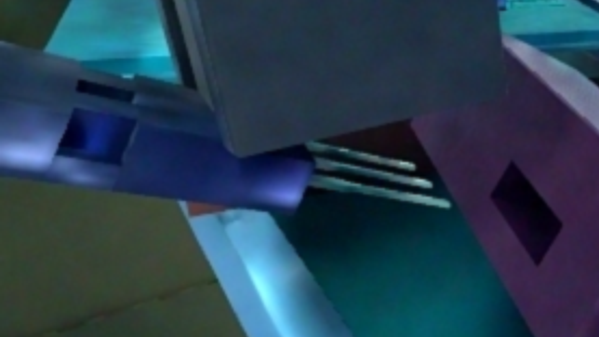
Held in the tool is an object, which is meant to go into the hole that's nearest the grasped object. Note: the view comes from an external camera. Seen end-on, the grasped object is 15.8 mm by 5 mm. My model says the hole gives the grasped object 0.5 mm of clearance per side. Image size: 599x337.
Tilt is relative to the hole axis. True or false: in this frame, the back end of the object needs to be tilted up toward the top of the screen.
True
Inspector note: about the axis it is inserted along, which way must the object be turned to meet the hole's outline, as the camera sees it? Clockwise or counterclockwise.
clockwise
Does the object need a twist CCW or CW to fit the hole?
It needs a 7° twist CW.
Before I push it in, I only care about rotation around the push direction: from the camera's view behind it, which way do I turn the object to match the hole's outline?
Clockwise
